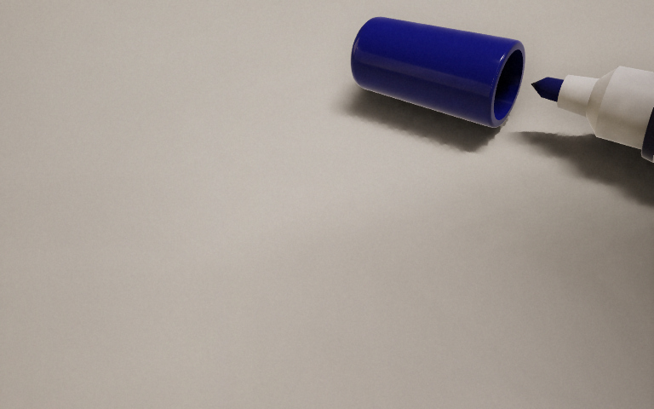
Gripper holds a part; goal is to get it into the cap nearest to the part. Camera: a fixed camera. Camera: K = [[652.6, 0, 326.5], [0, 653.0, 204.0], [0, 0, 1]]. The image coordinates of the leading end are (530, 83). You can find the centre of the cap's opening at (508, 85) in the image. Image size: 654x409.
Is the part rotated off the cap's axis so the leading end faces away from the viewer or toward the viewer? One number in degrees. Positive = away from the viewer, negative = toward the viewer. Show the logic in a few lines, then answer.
Leading end at (530, 83)
20 mm back along its center line: (629, 106)
If it were straight, that would be at (629, 106)
The difference has a component of 0.0 px toward the viewer
At about 0.72 px/mm, that's 0.0 / 0.72 = 0.0 mm
Its rear end leans asin(0.0 / 20) = 0° that way
So: 0

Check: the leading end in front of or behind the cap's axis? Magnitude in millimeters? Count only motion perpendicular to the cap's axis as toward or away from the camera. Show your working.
Leading end at (530, 83), cap at (508, 85)
Gap along the axis ≈ 4.8 mm
Pushed straight in, it lands at (509, 78)
Its miss has a component of 1.5 px toward the viewer
Scale that way ≈ 1.39 px/mm
Offset = 1.5 / 1.39 = 1.1 mm
So: In front, 1.1 mm
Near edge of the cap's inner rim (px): (497, 83)
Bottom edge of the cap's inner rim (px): (498, 120)
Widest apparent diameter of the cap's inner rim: 73 px
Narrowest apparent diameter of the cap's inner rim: 21 px
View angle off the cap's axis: 73 degrees
